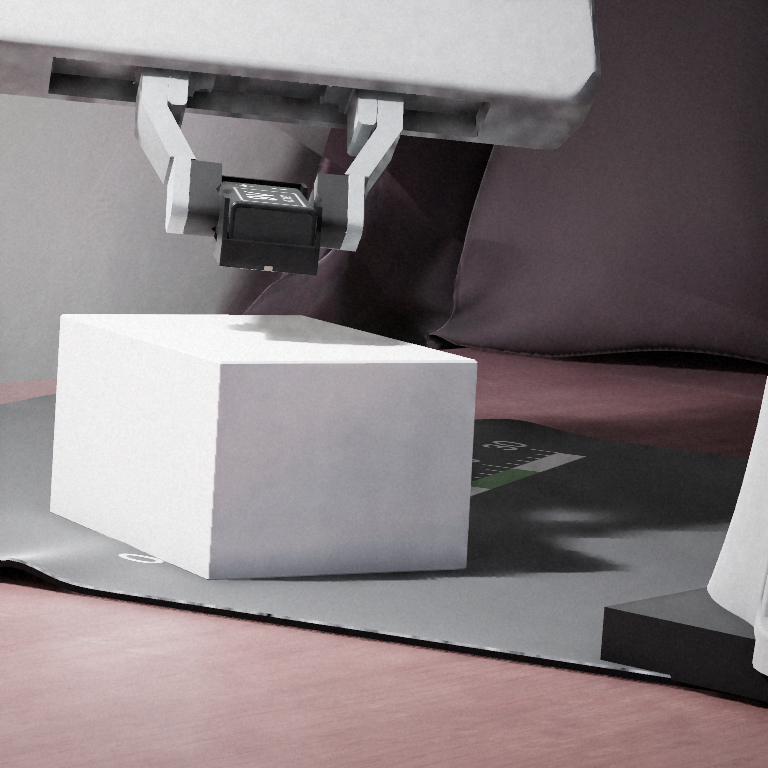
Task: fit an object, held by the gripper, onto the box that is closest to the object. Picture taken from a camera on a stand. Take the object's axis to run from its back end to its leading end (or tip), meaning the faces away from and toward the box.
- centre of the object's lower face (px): x=259, y=256
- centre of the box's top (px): x=263, y=336
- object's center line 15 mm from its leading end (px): x=264, y=207
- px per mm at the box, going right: 3.4
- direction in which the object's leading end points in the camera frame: [-0.12, 0.98, 0.18]
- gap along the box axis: 22.6 mm
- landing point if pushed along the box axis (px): x=254, y=331
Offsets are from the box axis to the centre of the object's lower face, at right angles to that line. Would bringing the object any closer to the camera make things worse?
No
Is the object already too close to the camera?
No
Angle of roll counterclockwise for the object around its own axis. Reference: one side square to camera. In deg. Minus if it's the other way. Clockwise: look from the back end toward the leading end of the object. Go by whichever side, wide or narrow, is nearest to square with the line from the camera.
6
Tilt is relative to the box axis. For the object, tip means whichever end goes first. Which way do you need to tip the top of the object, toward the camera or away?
away
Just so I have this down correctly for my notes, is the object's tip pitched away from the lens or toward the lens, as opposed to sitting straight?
Away
